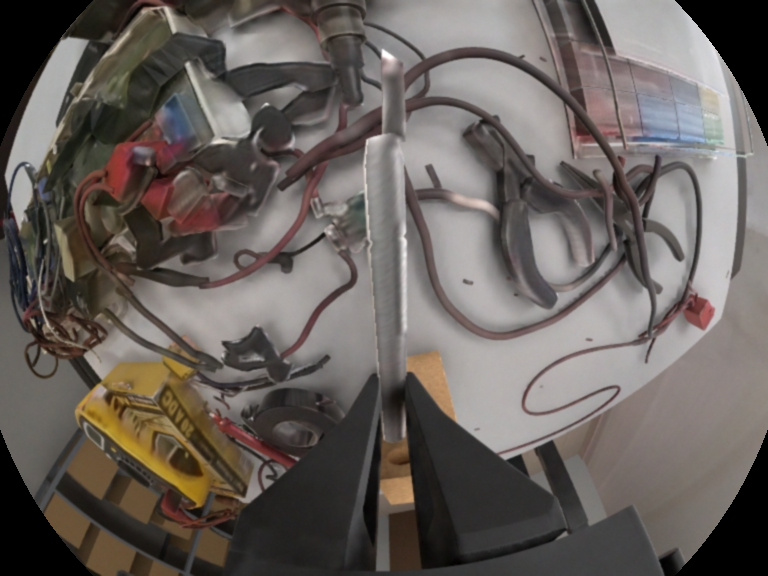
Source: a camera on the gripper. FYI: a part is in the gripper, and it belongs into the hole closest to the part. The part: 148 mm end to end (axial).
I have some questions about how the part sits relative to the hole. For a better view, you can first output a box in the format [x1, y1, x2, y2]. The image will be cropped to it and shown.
[340, 390, 460, 510]
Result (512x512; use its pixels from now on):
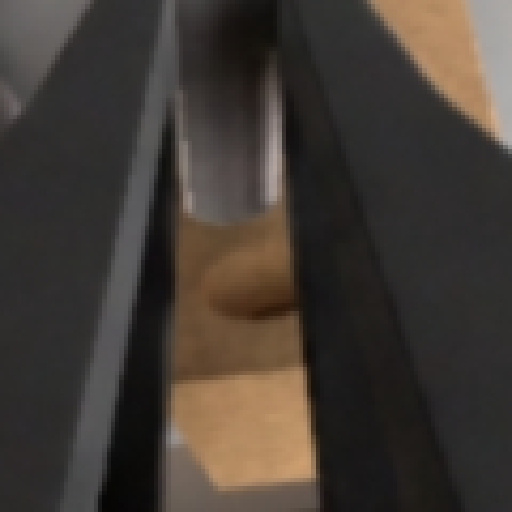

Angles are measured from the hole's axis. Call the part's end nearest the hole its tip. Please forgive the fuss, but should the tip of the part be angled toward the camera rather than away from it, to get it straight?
Yes

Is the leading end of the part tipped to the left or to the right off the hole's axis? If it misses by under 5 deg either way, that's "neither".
Left

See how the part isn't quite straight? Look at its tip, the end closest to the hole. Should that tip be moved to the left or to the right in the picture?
Right

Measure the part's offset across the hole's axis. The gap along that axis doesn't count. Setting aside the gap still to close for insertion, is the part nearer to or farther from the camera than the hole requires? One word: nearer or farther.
farther

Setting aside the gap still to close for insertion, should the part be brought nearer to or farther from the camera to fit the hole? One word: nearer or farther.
nearer

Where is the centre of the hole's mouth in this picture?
(265, 281)

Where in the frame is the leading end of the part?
(228, 209)

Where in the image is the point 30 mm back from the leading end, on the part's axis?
(223, 61)

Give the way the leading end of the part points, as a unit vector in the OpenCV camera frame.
[0.04, 0.86, 0.51]

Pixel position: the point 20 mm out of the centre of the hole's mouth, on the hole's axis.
(225, 186)

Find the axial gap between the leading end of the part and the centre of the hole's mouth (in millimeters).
3 mm

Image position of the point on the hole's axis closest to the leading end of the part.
(260, 270)

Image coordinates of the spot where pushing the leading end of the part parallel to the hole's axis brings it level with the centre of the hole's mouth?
(233, 221)
